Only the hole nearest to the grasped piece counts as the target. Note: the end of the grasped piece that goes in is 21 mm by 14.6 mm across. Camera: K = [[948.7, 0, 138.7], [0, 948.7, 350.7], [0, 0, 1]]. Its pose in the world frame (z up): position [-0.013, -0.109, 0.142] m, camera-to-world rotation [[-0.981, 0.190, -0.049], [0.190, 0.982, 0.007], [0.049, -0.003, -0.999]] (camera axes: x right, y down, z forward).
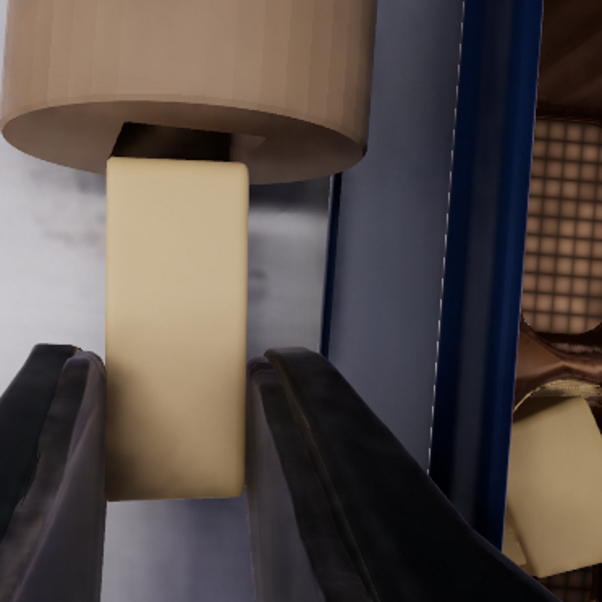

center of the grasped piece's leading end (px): [179, 169]
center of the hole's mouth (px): [180, 150]
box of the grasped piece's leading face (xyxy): [108, 153, 247, 183]
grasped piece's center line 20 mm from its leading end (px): [179, 348]
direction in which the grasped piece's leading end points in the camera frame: [0.00, -1.00, -0.03]
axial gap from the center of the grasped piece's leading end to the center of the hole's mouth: 3.0 mm
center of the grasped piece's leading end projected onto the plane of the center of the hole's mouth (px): [181, 142]
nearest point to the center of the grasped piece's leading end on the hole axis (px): [179, 176]

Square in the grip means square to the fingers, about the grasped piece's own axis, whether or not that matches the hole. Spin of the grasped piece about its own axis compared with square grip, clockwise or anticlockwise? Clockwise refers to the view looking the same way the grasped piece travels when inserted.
anticlockwise

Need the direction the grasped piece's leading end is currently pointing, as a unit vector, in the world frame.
[-0.19, -0.98, 0.03]

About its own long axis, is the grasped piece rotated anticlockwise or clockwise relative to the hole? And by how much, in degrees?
10° anticlockwise

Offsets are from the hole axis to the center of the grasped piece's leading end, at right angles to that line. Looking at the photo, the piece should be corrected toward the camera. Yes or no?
No

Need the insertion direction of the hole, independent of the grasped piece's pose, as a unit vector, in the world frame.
[-0.26, -0.97, 0.00]

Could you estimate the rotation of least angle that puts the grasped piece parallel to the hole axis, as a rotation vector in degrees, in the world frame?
[2, -1, -4]

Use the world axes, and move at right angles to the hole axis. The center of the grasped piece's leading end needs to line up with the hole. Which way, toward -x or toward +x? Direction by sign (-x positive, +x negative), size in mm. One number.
0.3

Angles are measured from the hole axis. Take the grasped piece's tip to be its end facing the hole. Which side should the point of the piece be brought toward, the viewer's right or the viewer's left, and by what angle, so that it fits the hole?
The viewer's right, 4°

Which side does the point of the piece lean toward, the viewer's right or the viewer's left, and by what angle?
The viewer's left, 4°

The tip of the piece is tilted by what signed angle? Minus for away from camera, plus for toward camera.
+2°

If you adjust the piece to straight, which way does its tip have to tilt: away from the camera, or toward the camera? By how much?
Away from the camera, 2 degrees
